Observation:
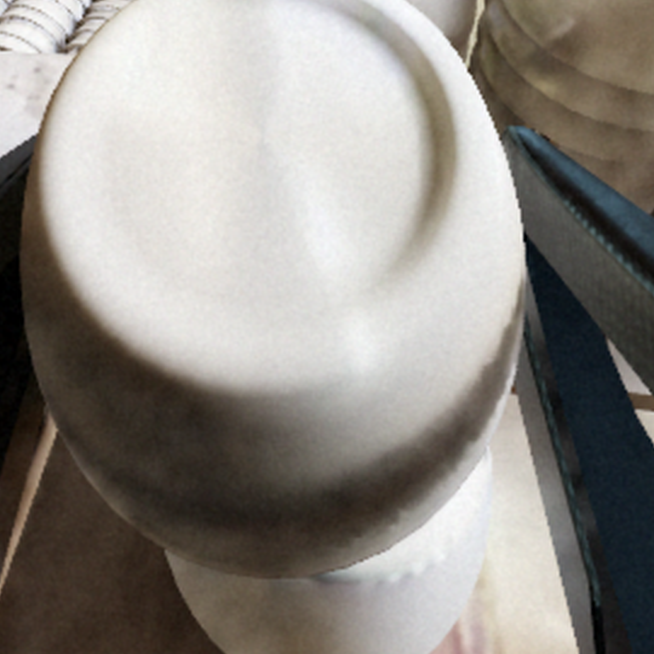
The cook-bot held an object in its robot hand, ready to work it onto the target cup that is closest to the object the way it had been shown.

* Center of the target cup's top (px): (334, 403)
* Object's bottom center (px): (279, 265)
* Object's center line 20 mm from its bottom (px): (273, 223)
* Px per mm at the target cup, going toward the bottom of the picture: 7.3
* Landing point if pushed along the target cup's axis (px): (280, 316)
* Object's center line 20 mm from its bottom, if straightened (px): (277, 205)
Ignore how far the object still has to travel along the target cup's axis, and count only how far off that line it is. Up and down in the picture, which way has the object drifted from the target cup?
Up
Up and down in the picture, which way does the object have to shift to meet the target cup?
Down
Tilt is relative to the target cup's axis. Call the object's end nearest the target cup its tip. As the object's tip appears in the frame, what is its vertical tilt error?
Tip tilted up
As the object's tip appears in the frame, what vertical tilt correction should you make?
Tip tilted down
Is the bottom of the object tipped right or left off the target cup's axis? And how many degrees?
1° right
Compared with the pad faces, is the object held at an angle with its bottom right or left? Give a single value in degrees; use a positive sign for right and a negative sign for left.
1
